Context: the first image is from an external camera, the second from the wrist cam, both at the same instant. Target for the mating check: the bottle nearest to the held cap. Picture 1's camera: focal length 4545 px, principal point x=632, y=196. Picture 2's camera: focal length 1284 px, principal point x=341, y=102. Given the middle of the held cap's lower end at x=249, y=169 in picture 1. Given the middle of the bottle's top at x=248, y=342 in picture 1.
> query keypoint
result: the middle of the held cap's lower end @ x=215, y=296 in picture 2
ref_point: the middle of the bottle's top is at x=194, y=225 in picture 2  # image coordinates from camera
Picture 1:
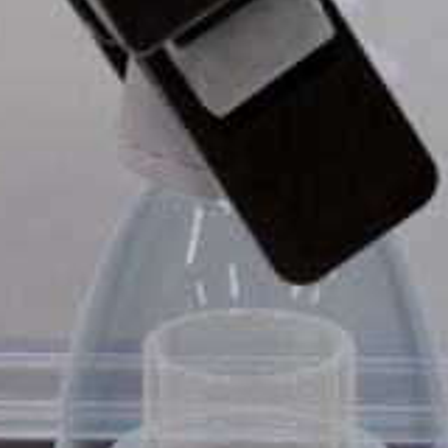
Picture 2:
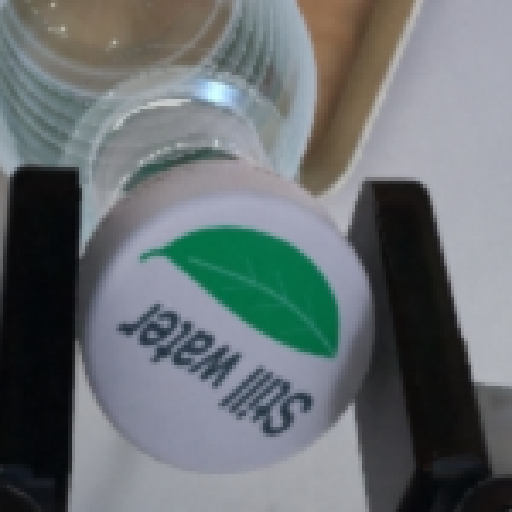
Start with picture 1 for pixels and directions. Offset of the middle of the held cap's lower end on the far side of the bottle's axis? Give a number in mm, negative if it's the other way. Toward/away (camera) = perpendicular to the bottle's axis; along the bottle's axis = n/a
0
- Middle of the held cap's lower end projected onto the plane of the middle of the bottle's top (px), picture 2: x=193, y=225

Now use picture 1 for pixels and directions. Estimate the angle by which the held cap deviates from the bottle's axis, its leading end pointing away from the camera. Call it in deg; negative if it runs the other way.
-4

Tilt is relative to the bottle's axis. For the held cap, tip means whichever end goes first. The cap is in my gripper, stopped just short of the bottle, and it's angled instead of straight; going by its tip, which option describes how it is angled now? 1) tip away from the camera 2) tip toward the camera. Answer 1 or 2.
2
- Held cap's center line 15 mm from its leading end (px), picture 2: x=233, y=335
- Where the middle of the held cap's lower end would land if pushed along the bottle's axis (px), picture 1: x=248, y=342
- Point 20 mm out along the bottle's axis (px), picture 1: x=249, y=184
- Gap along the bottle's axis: 22 mm
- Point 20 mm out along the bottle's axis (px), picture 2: x=213, y=289

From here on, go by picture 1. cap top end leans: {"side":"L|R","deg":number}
{"side":"R","deg":9}

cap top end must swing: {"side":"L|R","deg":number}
{"side":"L","deg":9}
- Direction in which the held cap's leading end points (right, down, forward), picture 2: [-0.22, -0.13, 0.97]

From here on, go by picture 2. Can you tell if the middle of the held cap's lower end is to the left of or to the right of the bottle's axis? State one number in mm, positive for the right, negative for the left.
0
